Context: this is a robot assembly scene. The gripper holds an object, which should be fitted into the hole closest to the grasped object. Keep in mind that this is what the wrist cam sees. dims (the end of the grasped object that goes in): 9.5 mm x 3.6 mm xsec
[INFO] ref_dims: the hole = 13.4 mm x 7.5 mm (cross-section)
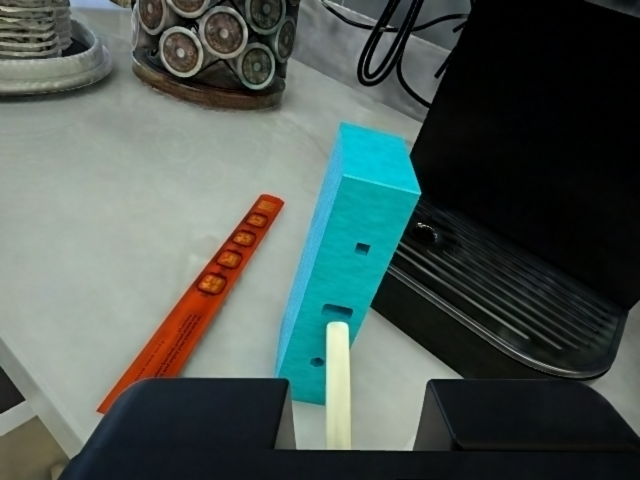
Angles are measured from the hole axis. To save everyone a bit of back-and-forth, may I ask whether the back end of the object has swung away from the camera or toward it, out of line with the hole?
Away

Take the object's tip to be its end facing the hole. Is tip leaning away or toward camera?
toward

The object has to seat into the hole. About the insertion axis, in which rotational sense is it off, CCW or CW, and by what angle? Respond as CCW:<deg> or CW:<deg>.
CCW:14
